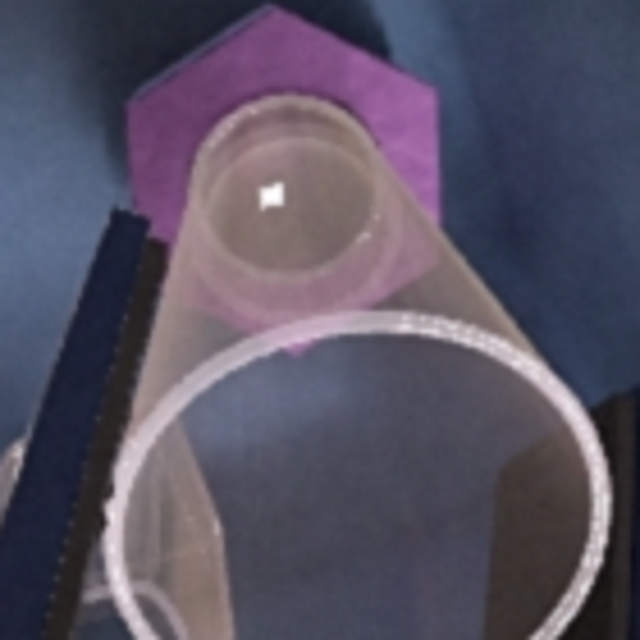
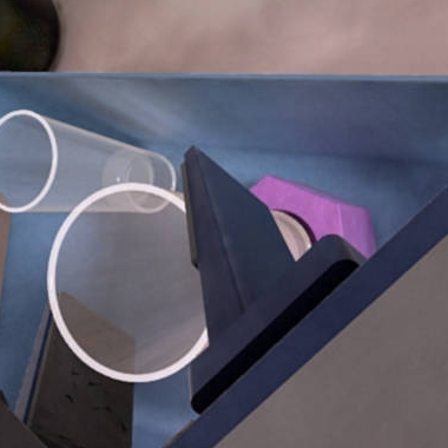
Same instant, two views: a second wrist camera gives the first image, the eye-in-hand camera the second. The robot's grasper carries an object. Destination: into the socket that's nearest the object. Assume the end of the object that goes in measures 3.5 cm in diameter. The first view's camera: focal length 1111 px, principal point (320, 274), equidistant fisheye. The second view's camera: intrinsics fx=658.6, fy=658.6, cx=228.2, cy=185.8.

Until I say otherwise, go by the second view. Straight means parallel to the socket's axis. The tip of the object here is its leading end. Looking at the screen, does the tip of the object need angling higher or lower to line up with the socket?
Lower
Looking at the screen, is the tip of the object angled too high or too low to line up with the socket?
Too high
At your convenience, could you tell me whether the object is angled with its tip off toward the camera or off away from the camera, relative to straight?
Away
